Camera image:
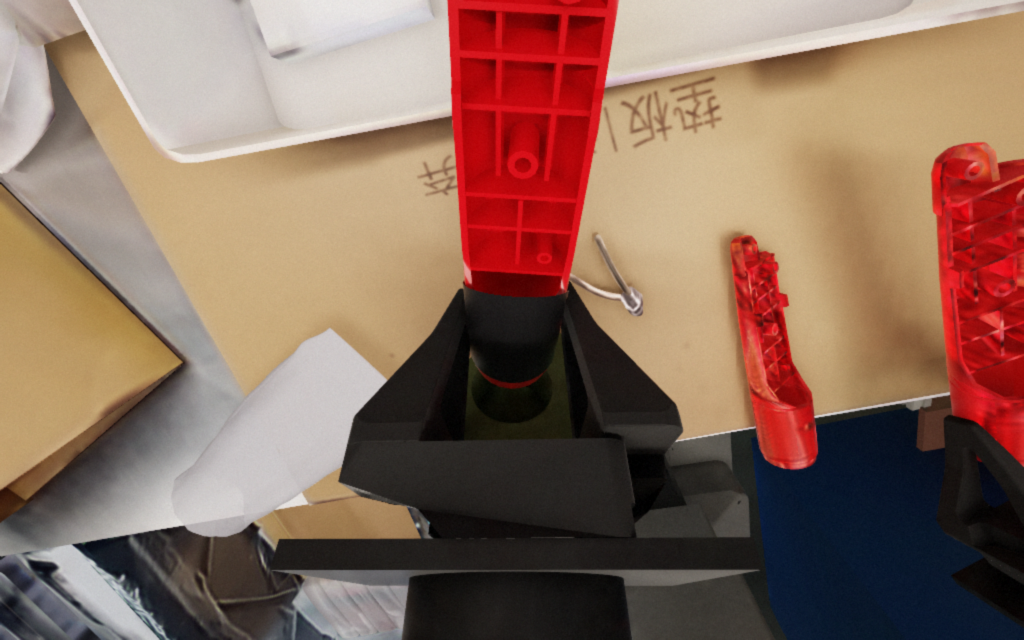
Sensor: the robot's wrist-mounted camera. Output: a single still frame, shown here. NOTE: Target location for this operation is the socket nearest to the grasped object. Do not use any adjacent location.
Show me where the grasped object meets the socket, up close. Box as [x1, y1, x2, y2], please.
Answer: [230, 0, 790, 560]
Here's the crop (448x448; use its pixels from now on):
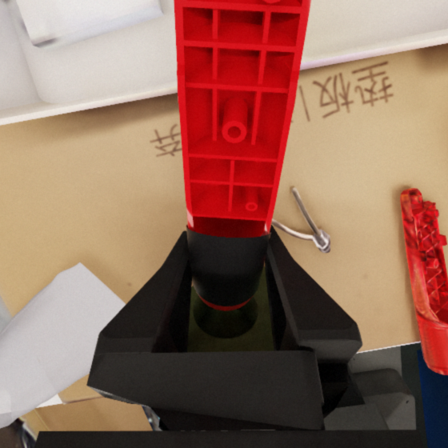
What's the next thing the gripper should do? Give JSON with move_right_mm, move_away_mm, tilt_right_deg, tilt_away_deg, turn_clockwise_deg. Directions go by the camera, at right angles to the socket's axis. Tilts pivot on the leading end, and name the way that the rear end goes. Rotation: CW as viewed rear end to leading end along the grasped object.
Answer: {"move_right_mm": 0.3, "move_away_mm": -6.4, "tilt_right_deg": -1, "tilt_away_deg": 7, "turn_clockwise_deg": 0}
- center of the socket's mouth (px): (225, 309)
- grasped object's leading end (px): (225, 284)
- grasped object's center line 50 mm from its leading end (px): (228, 229)
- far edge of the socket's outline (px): (225, 283)
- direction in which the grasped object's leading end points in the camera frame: [-0.03, 0.59, 0.80]
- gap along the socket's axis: 1.7 cm
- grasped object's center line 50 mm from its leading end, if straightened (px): (226, 221)
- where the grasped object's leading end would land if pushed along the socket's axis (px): (225, 300)
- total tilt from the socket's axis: 6.8 degrees
